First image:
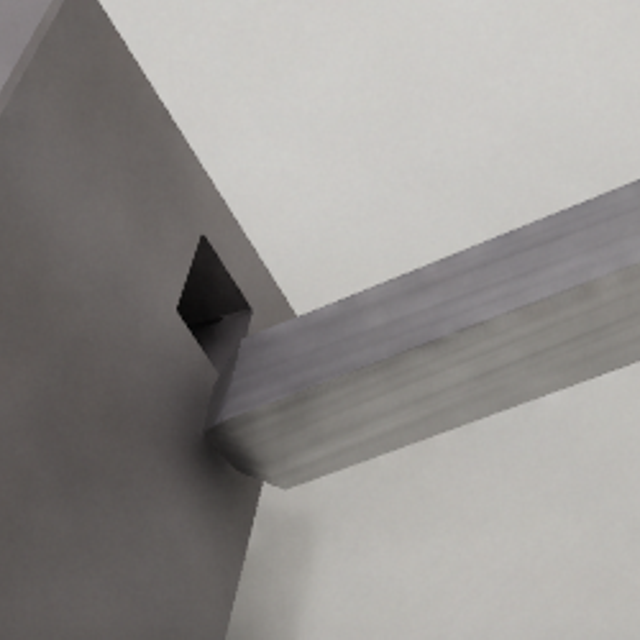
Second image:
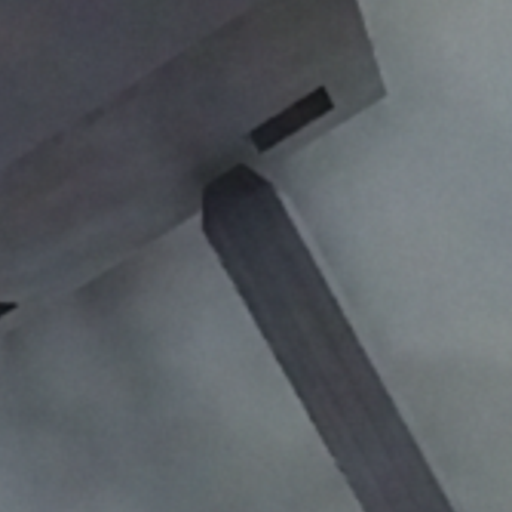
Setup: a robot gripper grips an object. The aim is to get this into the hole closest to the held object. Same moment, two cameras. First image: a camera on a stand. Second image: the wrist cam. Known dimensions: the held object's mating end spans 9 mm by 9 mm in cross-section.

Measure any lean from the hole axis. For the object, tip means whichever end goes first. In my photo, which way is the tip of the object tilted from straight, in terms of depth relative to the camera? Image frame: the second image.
Away from the camera
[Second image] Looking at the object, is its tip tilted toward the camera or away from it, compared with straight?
away
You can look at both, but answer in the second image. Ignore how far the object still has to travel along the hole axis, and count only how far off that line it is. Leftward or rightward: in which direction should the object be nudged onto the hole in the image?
Rightward
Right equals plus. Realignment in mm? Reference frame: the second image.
8.7 mm
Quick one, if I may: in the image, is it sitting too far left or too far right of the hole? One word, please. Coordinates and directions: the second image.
left
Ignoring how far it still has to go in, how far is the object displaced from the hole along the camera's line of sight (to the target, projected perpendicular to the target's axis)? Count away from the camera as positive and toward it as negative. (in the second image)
+5.4 mm
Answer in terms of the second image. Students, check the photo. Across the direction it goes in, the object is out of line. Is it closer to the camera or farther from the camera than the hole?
Farther
